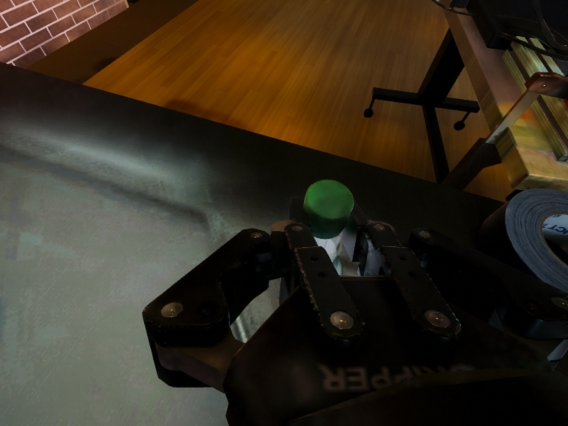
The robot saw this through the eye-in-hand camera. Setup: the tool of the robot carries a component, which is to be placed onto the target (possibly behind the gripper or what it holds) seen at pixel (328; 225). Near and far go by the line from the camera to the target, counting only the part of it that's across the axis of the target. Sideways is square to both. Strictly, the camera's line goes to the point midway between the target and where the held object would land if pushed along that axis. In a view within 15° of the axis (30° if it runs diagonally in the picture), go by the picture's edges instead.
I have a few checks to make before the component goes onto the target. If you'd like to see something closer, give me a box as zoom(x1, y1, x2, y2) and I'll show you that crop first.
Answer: zoom(260, 180, 360, 280)
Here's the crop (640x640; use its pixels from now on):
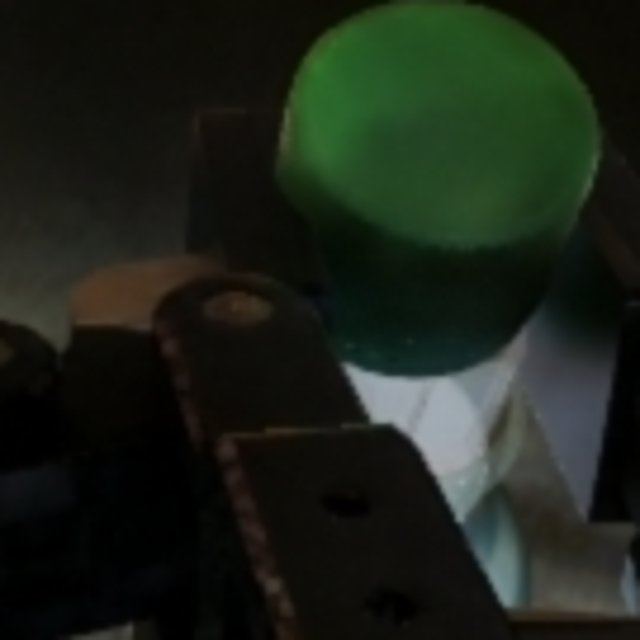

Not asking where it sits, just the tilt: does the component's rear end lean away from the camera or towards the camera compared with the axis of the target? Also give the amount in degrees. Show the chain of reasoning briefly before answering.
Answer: If it were straight, the component would be seen about 34° from end-on
It's seen about 32° from end-on
Its rear end leans 34 - 32 = 2° towards the camera, so its leading end points away from the camera
Answer: 2° towards

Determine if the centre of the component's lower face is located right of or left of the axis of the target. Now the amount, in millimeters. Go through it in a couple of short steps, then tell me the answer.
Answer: Leading end at [401, 258], target at [437, 289]
Gap along the axis ≈ 3.1 mm
Pushed straight on, it lands at [395, 275]
Its miss has a component of 44.3 px left
Scale that way ≈ 11.05 px/mm
Offset = 44.3 / 11.05 = 4.0 mm
Answer: 4.0 mm left

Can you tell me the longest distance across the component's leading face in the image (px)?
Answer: 278

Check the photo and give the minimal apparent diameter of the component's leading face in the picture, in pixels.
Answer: 231

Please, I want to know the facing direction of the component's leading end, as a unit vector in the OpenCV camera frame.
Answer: [-0.04, 0.53, 0.85]

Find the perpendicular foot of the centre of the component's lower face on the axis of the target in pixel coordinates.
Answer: [444, 272]

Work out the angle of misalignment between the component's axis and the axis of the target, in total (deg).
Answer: 2
